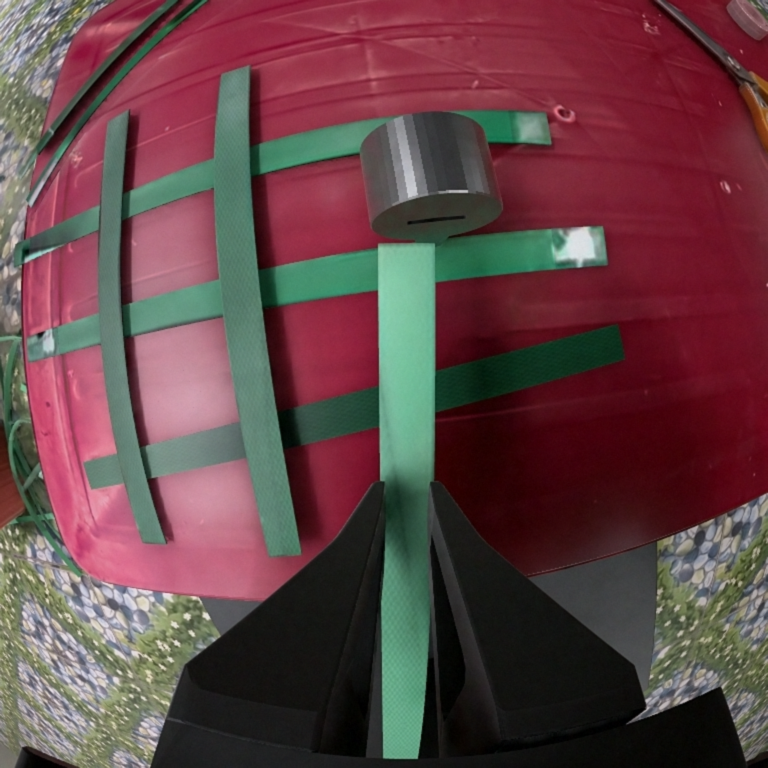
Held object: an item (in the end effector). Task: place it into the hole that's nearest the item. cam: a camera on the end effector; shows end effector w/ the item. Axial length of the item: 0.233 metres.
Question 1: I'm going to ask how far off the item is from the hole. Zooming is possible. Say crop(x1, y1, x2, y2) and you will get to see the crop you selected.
crop(250, 140, 560, 450)
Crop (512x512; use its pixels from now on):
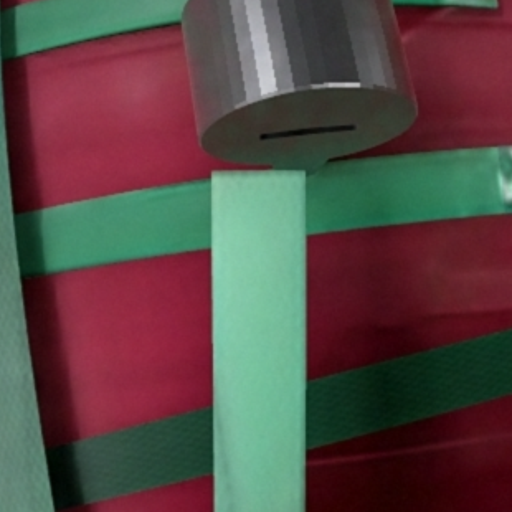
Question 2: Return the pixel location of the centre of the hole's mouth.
[309, 131]
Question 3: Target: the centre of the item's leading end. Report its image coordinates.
[258, 171]
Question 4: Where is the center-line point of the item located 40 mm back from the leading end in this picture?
[260, 405]
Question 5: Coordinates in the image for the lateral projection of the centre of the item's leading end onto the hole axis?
[317, 176]
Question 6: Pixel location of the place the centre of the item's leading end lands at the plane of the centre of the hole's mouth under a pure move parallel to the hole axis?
[250, 123]
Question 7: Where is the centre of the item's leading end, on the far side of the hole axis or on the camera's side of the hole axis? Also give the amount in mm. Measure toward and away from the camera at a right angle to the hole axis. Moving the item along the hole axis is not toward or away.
Camera's side, 8.8 mm
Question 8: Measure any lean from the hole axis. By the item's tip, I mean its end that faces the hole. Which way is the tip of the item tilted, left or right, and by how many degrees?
Right, 7 degrees
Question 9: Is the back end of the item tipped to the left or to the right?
left
